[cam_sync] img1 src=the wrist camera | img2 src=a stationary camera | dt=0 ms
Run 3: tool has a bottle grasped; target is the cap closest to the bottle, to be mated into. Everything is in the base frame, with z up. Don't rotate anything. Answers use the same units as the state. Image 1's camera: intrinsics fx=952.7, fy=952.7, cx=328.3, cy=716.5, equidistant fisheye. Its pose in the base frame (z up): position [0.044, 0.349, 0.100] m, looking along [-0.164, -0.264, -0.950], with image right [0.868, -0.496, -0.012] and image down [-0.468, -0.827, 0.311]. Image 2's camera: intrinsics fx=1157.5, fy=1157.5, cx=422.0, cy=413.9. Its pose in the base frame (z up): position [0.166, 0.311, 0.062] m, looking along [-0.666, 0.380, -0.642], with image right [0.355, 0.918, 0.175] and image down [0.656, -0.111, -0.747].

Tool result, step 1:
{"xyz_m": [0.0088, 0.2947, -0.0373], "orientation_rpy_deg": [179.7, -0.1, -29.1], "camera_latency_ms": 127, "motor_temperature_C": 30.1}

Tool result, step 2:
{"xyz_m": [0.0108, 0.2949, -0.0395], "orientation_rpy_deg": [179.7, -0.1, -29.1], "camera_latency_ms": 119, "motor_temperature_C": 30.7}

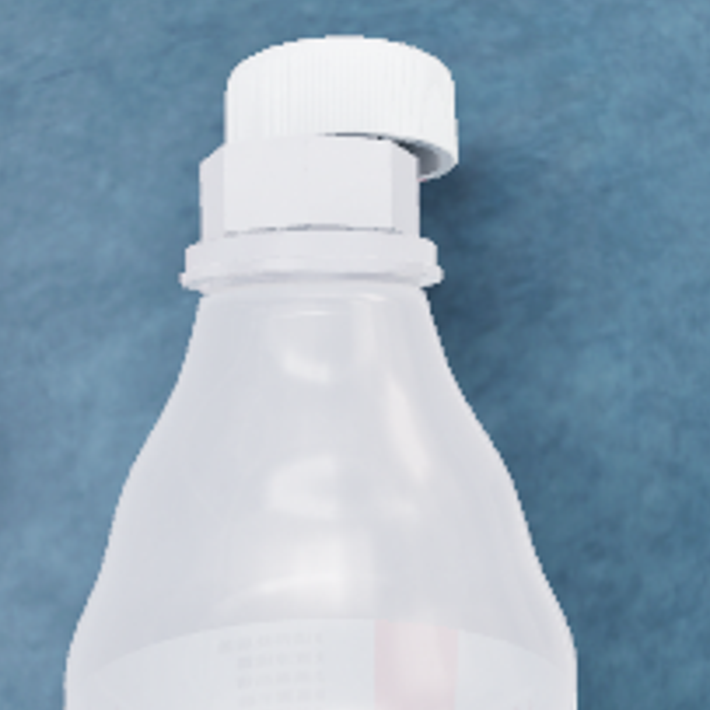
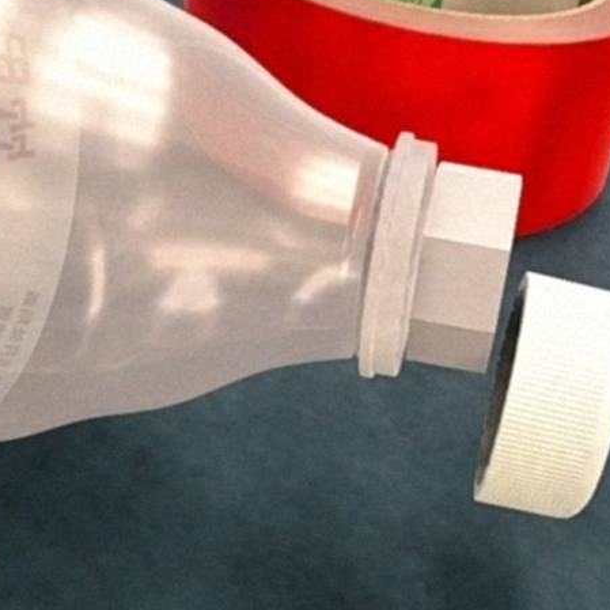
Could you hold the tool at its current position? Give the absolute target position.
[0.0108, 0.2949, -0.0395]
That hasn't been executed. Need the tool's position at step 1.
[0.0088, 0.2947, -0.0373]
